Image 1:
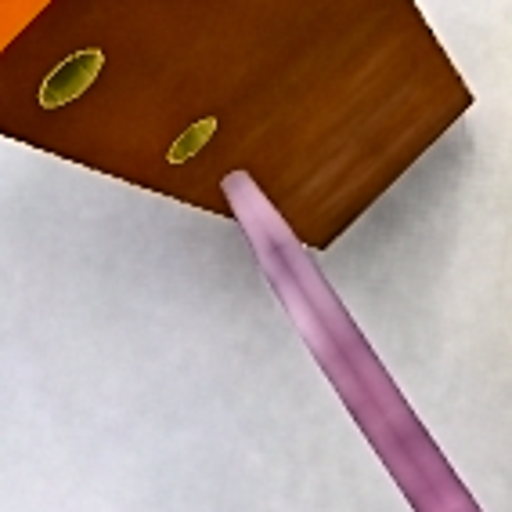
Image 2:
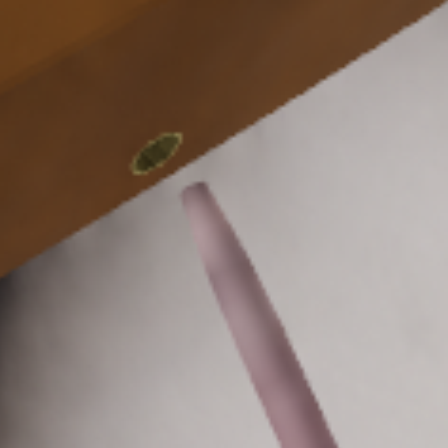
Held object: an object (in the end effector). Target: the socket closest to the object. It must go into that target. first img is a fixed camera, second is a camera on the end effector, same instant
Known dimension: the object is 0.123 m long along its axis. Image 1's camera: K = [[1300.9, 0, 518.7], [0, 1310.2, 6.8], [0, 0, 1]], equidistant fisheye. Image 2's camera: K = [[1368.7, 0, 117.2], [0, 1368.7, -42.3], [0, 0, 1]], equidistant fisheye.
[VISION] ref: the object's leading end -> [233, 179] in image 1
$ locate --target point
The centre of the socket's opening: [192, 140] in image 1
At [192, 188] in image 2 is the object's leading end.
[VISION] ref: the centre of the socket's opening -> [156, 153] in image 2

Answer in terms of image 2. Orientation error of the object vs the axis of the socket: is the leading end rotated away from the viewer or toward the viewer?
toward

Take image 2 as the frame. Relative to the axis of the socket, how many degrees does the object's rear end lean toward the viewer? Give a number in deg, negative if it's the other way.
-3

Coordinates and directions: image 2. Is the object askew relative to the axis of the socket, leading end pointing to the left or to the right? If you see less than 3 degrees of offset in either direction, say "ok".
right

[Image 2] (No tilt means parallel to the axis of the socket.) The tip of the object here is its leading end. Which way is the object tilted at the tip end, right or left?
Right

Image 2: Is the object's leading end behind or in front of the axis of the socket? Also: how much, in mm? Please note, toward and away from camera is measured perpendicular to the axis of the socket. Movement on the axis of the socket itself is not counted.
0.2 mm in front
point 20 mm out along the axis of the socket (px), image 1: [347, 311]
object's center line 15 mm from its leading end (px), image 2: [261, 340]
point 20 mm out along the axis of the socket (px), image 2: [292, 320]
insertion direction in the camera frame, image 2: [-0.56, -0.65, 0.51]
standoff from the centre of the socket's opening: 5.0 mm
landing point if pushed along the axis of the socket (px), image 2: [160, 148]
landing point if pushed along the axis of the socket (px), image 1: [197, 138]

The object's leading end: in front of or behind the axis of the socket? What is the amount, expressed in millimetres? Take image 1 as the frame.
0.4 mm behind

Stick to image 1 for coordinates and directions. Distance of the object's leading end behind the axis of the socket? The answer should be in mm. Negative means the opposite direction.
0.4

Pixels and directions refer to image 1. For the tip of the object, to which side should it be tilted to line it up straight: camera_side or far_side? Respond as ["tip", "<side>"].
["tip", "camera_side"]

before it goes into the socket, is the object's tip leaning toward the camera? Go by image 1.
no
